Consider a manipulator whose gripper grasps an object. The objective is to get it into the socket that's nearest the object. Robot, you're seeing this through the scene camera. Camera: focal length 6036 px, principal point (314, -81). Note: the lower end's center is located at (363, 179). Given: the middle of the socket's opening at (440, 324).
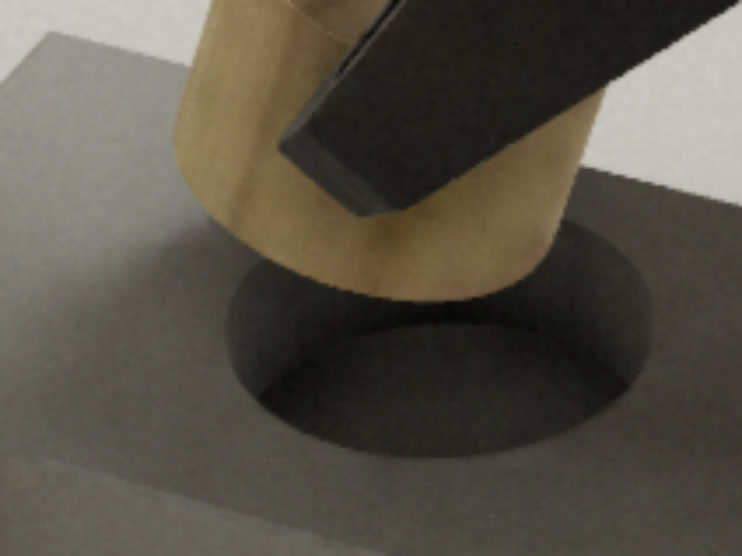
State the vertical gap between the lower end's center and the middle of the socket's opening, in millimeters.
12 mm
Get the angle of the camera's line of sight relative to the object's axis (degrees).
56°
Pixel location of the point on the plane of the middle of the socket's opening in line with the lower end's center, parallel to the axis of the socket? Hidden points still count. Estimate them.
(369, 300)
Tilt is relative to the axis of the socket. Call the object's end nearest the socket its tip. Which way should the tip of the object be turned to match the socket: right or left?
Right
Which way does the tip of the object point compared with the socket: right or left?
Left
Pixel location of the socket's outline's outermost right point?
(656, 315)
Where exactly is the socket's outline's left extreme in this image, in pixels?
(224, 333)
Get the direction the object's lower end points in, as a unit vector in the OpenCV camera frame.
[-0.26, 0.81, 0.52]
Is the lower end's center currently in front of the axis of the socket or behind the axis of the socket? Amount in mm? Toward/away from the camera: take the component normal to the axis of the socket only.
behind, 4 mm
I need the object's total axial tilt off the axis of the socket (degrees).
17°
